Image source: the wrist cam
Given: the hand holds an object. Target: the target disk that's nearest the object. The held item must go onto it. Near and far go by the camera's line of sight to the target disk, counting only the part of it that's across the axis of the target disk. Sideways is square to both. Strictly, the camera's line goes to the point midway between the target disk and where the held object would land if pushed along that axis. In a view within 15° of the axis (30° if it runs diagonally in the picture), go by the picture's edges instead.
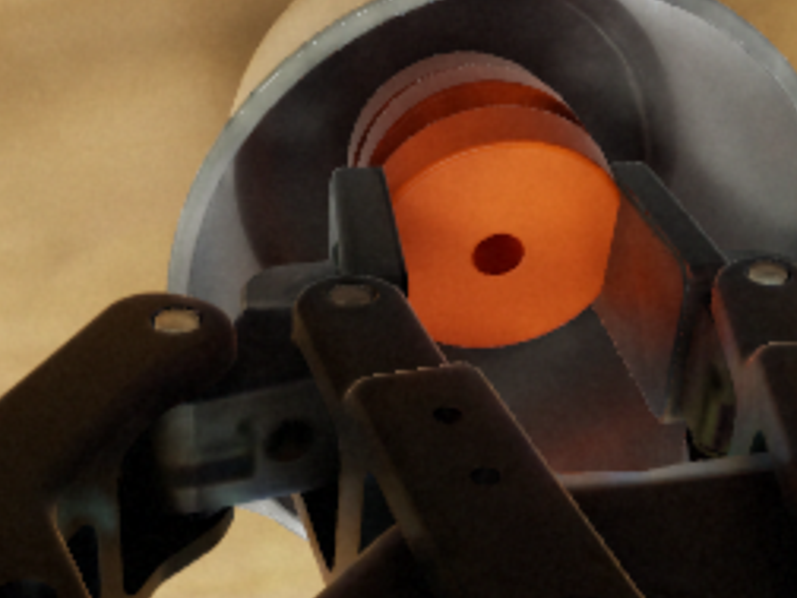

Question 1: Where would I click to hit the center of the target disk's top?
(484, 199)
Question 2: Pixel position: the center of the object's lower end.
(489, 210)
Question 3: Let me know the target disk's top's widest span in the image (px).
248 px
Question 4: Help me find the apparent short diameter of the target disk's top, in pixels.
221 px
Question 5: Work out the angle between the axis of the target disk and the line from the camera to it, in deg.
24.5 deg
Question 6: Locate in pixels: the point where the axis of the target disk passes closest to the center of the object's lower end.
(489, 211)
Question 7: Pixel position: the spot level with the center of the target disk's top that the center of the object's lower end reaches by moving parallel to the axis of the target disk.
(483, 199)
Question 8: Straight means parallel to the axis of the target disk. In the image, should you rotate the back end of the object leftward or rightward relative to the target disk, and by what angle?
Rightward, 5.7°
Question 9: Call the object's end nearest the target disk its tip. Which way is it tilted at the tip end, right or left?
right
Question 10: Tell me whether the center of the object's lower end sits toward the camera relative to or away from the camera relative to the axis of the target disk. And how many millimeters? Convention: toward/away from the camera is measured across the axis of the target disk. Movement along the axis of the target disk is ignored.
Toward, 0.2 mm
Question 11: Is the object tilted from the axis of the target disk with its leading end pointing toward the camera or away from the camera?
Toward
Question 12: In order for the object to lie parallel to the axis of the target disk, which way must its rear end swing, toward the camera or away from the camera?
Toward
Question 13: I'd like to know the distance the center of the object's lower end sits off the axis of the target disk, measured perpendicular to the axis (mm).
0.2 mm
